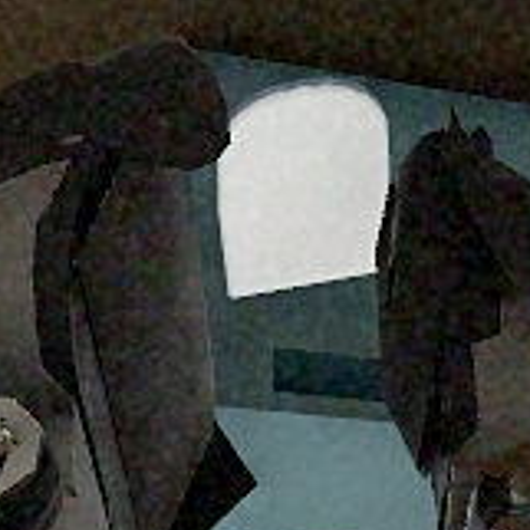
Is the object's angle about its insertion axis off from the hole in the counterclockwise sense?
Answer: Yes.

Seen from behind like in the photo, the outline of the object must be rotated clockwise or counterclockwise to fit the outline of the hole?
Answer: clockwise

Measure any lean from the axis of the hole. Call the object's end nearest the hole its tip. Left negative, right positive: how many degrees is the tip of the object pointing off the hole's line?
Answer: 10.1°

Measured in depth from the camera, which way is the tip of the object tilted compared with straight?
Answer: Away from the camera

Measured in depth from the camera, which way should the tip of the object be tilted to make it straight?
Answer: Toward the camera

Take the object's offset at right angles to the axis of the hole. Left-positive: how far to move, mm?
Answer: -11 mm

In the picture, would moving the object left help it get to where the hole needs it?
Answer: No

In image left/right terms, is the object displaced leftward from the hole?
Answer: Yes

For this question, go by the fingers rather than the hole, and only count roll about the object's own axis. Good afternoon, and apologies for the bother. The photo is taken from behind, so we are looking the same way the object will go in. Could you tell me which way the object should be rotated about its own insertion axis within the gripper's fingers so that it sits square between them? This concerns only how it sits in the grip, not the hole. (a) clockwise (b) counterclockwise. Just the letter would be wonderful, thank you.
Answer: a

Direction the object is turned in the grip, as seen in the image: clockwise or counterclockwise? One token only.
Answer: counterclockwise

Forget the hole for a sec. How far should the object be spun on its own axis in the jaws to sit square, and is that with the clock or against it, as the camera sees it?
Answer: 11.7 degrees with the clock

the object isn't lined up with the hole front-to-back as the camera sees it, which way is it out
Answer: forward, toward the camera

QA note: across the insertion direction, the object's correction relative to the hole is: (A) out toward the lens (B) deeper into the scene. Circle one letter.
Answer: B

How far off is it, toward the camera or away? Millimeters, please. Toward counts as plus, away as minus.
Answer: +8 mm
